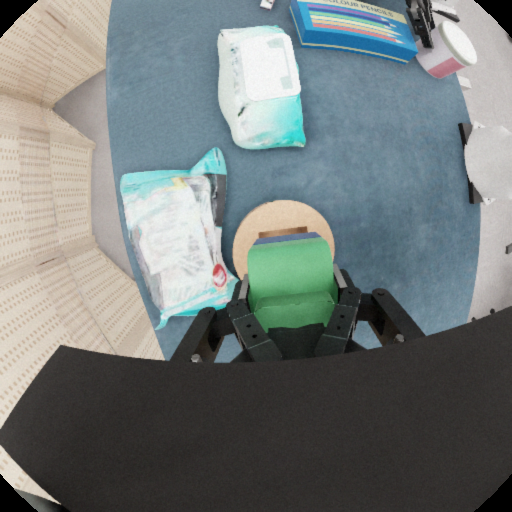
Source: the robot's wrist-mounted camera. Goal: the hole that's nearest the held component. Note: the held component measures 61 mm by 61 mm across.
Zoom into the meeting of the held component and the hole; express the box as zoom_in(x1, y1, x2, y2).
zoom_in(220, 190, 370, 340)
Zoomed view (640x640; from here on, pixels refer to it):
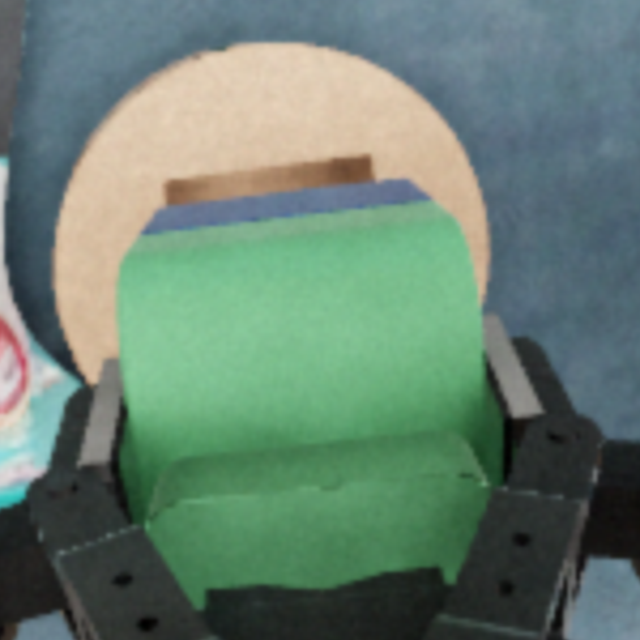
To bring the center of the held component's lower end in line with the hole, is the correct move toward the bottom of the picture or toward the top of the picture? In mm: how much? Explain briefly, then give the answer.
Leading end at [297, 315], hole at [279, 270]
Gap along the axis ≈ 64.6 mm
Pushed straight in, it lands at [256, 256]
Its miss has a component of 14.1 px toward the top of the picture
Scale that way ≈ 3.19 px/mm
Offset = 14.1 / 3.19 = 4.4 mm
=> Down, 4.4 mm
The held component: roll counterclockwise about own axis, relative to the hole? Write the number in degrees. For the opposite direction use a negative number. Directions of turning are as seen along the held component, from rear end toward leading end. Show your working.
Across its leading end, its midline runs from [173, 329] to [421, 300]
Matched to the hole, that would run from [173, 327] to [421, 302]
So it's rolled about 1° counterclockwise
=> 1
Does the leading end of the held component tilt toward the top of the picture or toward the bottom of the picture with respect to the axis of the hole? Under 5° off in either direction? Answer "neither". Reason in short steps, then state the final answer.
Leading end at [297, 315]
50 mm back along its center line: [305, 381]
If it were straight, that would be at [346, 386]
The difference has a component of 5.6 px toward the top of the picture
At about 4.84 px/mm, that's 5.6 / 4.84 = 1.2 mm
Its rear end leans asin(1.2 / 50) = 1° that way, so its leading end points toward the bottom of the picture
=> neither
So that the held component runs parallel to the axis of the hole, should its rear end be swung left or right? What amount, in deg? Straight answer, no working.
Right, 9°
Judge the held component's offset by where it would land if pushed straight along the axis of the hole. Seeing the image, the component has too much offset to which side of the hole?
The left
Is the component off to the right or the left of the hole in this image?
The left
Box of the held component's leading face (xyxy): [155, 176, 429, 444]
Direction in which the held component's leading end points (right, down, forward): [0.11, -0.22, 0.97]
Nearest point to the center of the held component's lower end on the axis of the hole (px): [326, 332]
